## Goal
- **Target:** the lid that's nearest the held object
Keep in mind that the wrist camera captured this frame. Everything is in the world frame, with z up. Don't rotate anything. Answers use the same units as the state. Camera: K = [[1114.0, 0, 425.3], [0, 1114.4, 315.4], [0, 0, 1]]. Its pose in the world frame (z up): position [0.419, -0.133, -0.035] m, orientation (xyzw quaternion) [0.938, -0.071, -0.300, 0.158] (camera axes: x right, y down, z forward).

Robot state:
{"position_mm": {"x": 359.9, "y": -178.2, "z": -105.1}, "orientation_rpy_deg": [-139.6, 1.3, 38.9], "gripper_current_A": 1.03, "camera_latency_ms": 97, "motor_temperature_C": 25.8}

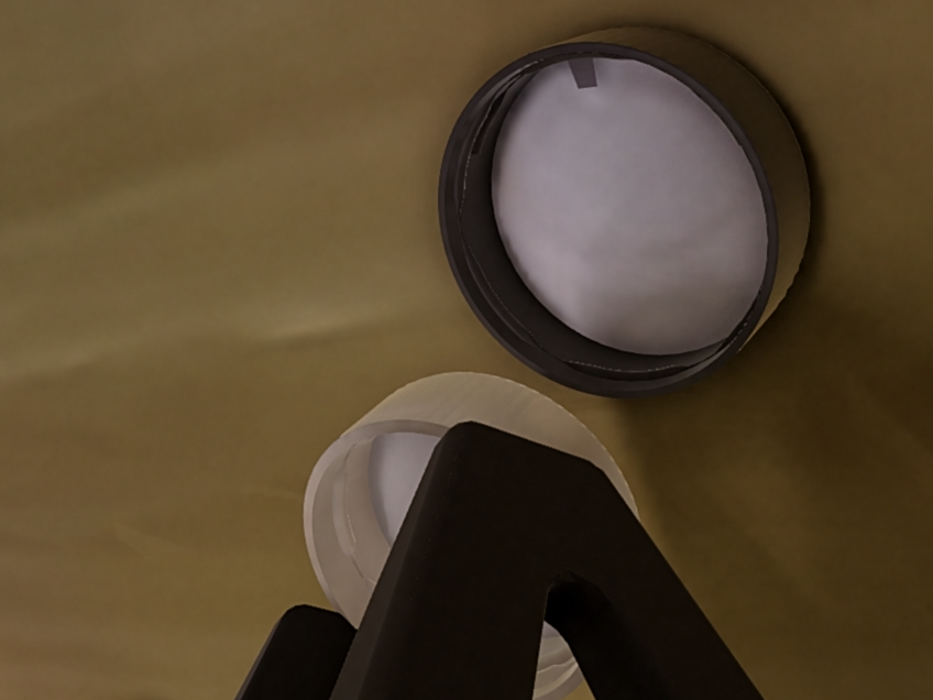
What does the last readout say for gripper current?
1.03 A

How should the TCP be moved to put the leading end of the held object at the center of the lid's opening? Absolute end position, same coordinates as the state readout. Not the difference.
{"x": 358.0, "y": -159.8, "z": -139.3}

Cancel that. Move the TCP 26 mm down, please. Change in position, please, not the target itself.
{"x": 0.0, "y": 0.0, "z": -26.0}
